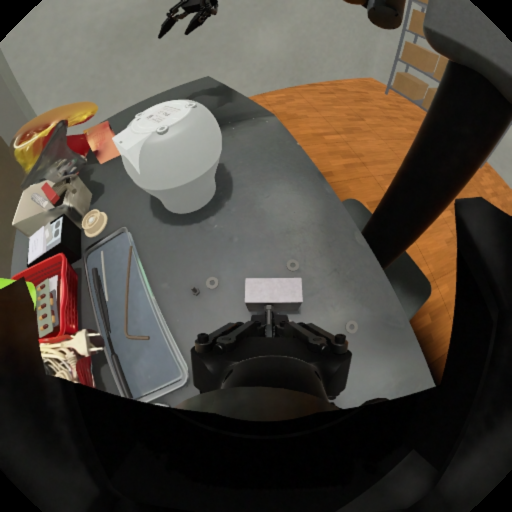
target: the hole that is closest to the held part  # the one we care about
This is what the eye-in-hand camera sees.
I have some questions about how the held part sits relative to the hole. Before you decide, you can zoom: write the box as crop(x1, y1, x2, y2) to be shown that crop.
crop(230, 270, 330, 370)
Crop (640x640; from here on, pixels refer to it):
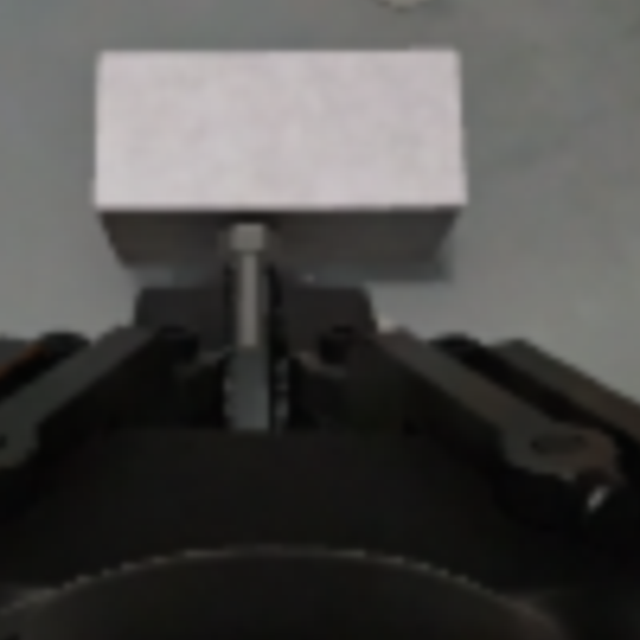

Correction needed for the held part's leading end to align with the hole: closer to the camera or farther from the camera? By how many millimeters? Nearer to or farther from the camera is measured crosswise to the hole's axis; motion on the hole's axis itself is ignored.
Unclear from this view: probably between 1.0 mm closer and 18.0 mm farther. A closer look or another angle would help.

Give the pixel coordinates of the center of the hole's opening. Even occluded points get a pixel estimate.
(249, 231)

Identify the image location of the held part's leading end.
(249, 232)

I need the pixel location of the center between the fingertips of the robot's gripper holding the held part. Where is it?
(248, 281)

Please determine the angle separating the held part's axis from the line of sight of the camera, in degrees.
76.3

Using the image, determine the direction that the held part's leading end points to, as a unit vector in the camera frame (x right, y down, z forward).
[0.02, -0.90, 0.44]

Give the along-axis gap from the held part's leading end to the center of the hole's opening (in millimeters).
1.2

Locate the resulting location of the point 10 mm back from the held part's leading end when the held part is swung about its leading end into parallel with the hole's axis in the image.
(248, 292)

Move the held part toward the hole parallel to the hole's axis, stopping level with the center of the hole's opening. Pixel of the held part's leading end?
(249, 224)

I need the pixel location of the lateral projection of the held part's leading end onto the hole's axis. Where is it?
(249, 238)
